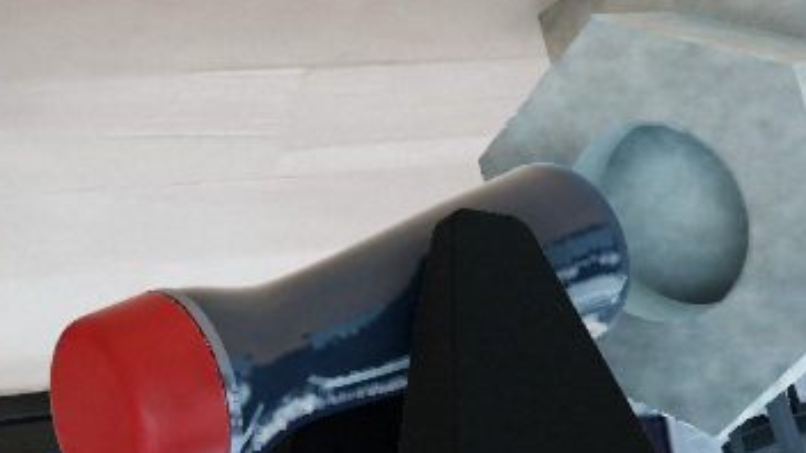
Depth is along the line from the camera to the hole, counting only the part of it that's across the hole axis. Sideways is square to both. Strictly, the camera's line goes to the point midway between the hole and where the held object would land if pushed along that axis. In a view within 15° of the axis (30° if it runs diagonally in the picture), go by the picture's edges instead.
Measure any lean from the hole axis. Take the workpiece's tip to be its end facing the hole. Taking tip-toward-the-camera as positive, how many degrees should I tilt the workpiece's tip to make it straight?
-10 degrees
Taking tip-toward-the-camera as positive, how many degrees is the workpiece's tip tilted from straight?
10 degrees
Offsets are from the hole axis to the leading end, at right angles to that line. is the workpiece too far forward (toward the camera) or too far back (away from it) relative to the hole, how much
too far back, 8.2 mm
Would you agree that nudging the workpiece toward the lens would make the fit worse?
No
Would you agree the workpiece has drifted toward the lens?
No
